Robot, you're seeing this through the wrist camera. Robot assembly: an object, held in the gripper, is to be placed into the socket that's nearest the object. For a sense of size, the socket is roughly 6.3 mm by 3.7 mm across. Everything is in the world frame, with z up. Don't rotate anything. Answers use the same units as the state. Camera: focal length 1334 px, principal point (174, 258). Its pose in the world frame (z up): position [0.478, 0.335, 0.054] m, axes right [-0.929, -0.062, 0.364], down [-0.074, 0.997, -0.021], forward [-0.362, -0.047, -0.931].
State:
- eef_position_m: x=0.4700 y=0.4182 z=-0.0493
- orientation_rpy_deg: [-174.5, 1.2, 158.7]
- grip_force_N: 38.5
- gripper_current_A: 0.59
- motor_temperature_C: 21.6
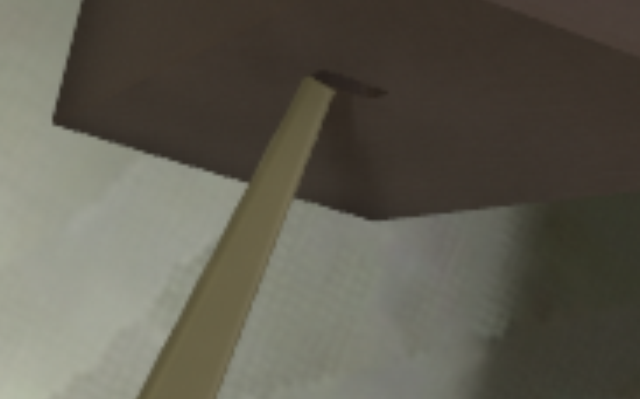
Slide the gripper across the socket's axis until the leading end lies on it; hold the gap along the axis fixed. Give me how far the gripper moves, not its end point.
x=-0.0027 y=0.0005 z=-0.0006
